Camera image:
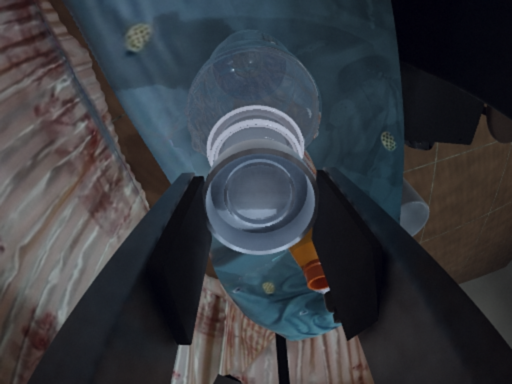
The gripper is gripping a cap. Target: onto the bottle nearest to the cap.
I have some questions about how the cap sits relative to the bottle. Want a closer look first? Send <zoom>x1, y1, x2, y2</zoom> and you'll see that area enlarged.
<zoom>180, 100, 340, 260</zoom>
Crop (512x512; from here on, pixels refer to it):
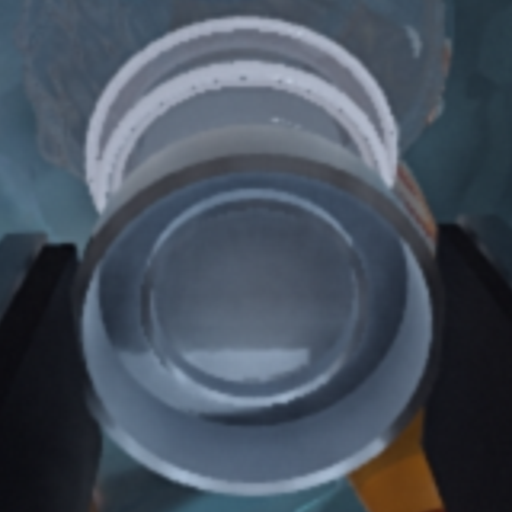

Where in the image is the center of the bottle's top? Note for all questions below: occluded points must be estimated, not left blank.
(246, 232)

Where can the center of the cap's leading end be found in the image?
(253, 287)

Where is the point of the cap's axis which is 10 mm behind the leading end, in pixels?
(257, 332)

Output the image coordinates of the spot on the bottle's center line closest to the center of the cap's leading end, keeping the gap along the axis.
(250, 288)

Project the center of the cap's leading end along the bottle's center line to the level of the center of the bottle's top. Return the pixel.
(249, 231)

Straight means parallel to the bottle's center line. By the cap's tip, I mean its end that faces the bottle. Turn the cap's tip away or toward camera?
toward
